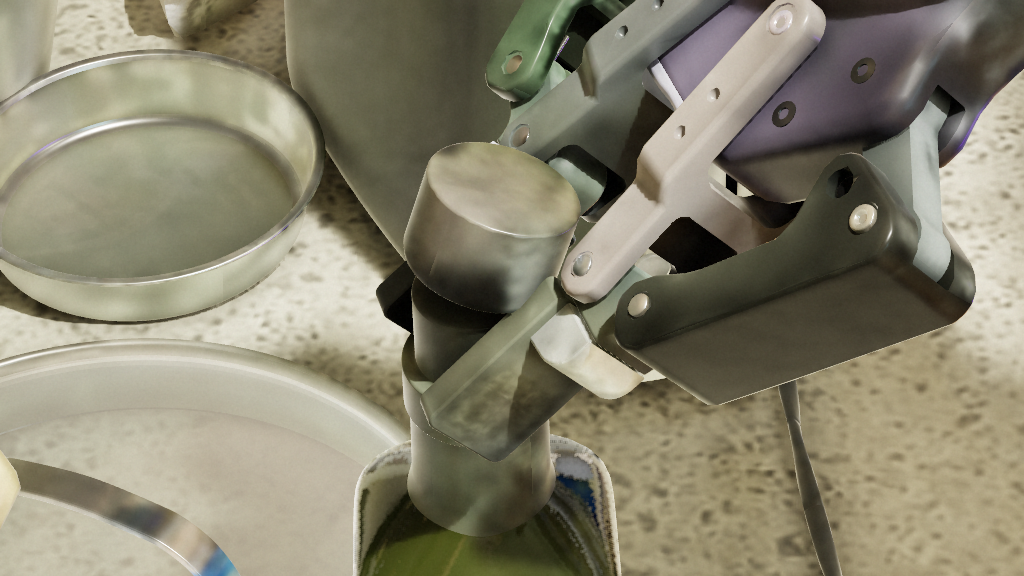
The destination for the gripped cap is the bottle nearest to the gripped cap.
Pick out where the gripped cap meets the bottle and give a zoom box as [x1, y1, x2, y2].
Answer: [350, 120, 630, 400]
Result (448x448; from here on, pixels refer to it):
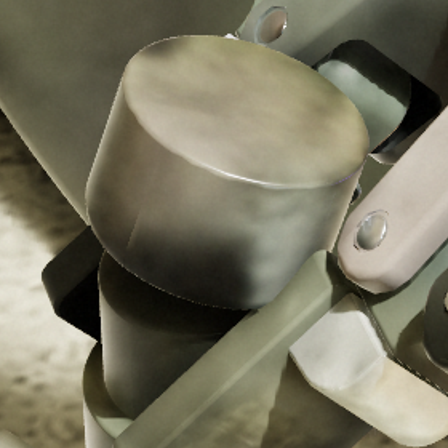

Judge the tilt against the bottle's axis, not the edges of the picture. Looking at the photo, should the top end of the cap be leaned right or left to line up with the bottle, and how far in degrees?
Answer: Left, 18°

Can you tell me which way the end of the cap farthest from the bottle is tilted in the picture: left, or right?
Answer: Right

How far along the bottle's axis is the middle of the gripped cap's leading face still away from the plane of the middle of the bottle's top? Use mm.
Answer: 5.7 mm

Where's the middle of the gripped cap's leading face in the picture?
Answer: (202, 235)

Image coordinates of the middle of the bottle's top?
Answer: (199, 267)

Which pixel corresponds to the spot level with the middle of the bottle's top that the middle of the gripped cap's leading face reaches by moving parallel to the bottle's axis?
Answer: (204, 270)

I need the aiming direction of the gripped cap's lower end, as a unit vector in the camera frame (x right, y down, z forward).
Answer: [-0.29, 0.78, 0.55]

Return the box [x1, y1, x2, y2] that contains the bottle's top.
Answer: [97, 199, 301, 336]

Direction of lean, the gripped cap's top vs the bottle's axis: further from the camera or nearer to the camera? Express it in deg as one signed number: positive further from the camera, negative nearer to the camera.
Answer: +6

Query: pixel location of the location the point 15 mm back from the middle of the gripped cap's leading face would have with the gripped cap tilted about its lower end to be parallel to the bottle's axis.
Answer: (199, 139)
